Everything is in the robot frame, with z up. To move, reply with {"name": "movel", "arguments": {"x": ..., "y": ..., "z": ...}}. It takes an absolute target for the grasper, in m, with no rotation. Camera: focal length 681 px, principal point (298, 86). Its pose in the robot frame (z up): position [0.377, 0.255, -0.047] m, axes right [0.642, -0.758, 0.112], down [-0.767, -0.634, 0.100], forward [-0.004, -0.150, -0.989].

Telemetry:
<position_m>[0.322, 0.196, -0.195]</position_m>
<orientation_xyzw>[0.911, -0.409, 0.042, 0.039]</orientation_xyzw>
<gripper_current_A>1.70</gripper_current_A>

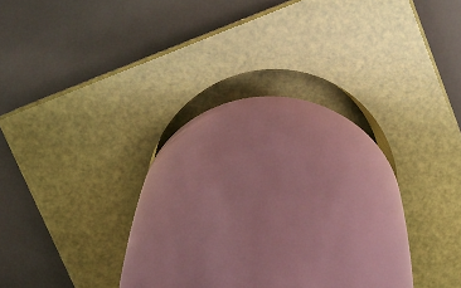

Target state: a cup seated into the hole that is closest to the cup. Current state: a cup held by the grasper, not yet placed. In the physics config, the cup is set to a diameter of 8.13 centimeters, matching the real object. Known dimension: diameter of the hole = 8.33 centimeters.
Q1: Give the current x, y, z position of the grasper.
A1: [0.322, 0.196, -0.195]
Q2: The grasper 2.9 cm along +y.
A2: {"name": "movel", "arguments": {"x": 0.322, "y": 0.225, "z": -0.195}}
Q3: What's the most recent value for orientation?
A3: [0.911, -0.409, 0.042, 0.039]
